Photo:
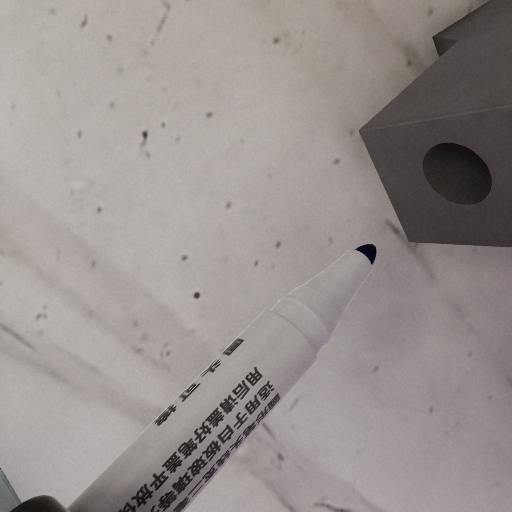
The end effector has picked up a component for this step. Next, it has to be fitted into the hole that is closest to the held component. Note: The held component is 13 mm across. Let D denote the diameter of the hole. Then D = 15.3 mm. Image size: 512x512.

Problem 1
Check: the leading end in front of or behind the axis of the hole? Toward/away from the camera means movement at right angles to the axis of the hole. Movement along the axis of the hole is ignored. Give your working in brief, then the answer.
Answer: Leading end at [374, 245], hole at [455, 174]
Gap along the axis ≈ 23.6 mm
Pushed straight in, it lands at [435, 179]
Its miss has a component of 16.9 px away from the viewer
Scale that way ≈ 3.45 px/mm
Offset = 16.9 / 3.45 = 4.9 mm
Final answer: Behind
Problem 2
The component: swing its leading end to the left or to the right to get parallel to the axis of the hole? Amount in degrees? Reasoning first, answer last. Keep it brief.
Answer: Leading end at [374, 245]
50 mm back along its center line: [197, 434]
If it were straight, that would be at [198, 435]
The difference has a component of 1.5 px to the left
At about 6.3 px/mm, that's 1.5 / 6.3 = 0.2 mm
Its tail end leans asin(0.2 / 50) = 0° that way
Final answer: 0 degrees
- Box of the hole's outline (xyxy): [422, 142, 491, 204]
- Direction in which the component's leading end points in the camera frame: [0.66, -0.62, 0.42]
